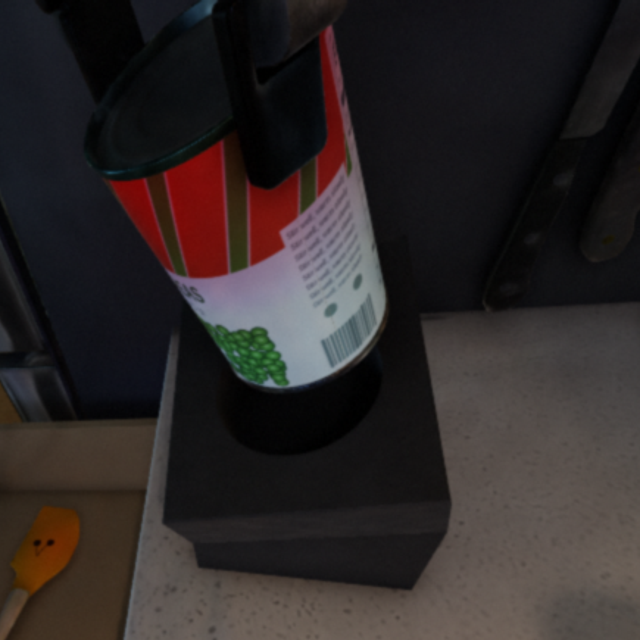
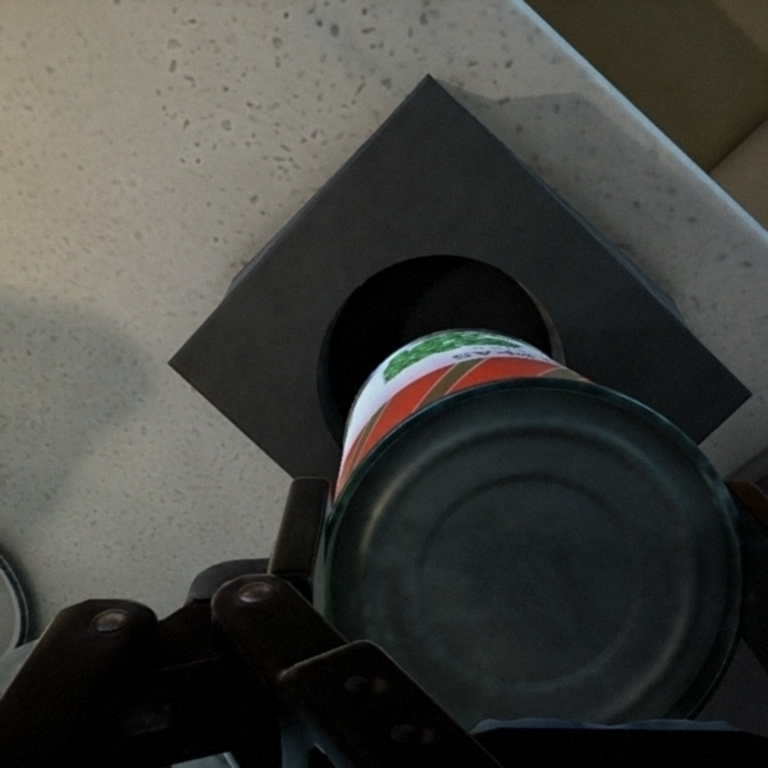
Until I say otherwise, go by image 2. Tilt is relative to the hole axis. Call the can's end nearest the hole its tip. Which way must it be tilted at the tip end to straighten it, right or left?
right
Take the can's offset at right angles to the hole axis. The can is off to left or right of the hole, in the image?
Right
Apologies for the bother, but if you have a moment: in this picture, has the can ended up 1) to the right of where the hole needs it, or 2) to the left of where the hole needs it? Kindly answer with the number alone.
1
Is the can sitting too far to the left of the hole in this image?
No
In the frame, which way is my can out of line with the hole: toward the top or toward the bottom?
bottom
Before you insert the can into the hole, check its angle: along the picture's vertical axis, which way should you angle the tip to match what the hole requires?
Up
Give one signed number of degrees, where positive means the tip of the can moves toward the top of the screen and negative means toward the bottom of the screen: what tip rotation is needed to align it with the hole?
2
